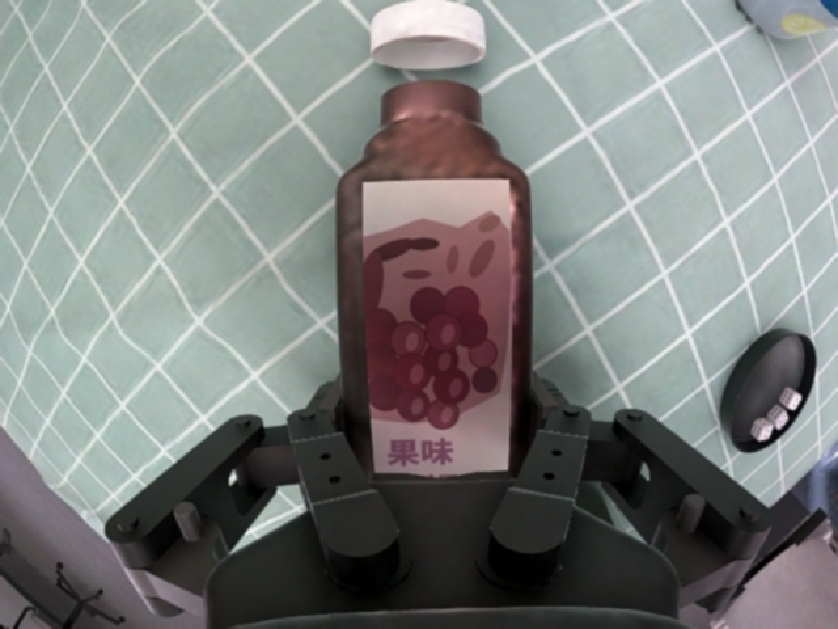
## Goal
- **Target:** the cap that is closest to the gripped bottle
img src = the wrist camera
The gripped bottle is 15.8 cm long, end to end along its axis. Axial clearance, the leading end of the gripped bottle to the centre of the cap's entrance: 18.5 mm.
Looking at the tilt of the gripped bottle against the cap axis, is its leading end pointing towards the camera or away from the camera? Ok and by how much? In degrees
13.7 degrees away

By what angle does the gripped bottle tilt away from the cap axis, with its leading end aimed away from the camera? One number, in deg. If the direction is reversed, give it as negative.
13.7

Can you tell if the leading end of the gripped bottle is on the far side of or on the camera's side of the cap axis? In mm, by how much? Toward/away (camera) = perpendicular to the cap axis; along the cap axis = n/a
0 mm

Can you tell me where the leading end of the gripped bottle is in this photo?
(430, 102)

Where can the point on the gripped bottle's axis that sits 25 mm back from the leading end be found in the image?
(432, 167)

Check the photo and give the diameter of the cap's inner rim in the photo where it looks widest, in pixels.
103

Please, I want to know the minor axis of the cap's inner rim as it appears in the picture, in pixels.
31

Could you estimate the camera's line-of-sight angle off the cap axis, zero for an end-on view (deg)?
71.5

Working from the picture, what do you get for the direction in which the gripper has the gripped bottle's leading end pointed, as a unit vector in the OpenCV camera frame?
[-0.03, -1.00, -0.08]

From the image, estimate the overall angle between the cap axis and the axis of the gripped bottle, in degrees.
13.8
